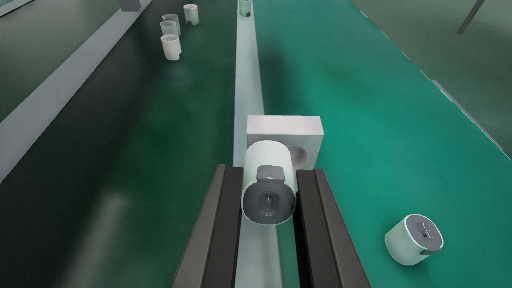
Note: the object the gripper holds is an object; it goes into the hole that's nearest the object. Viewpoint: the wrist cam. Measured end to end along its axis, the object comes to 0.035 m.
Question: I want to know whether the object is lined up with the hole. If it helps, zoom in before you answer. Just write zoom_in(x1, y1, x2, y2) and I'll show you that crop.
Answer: zoom_in(160, 50, 360, 250)
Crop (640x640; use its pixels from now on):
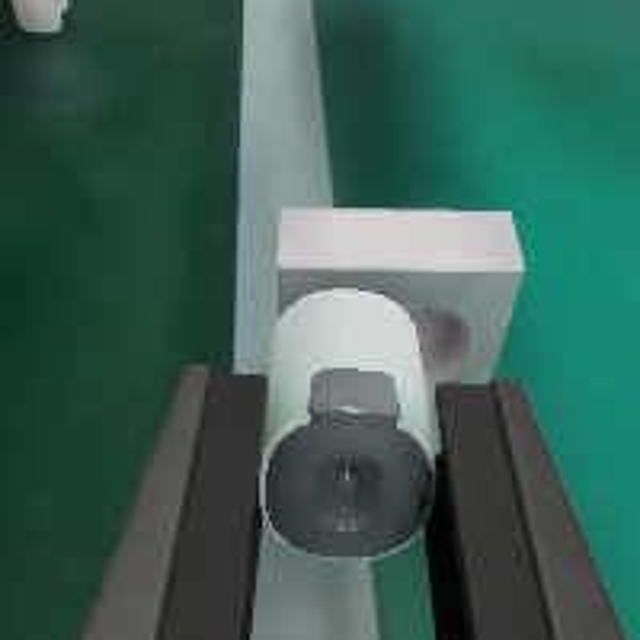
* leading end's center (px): [343, 360]
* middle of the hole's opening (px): [402, 351]
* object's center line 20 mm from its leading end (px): [345, 427]
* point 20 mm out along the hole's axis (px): [409, 430]
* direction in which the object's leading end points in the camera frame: [0.03, -0.48, 0.88]
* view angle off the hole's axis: 51°
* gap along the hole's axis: 15.0 mm
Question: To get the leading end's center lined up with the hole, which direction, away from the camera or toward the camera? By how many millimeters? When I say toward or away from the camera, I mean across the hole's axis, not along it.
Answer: 16.7 mm away
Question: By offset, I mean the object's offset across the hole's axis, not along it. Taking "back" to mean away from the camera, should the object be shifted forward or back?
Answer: back
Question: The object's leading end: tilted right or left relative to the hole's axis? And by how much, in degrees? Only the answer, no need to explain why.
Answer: 1° left
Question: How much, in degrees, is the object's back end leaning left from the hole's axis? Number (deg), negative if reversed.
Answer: -1
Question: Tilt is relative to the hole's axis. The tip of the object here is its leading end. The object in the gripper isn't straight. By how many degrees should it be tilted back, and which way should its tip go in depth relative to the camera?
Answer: 18°, tip toward the camera
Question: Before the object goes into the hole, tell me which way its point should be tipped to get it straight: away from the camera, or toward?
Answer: Toward
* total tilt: 18°
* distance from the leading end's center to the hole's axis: 20.5 mm
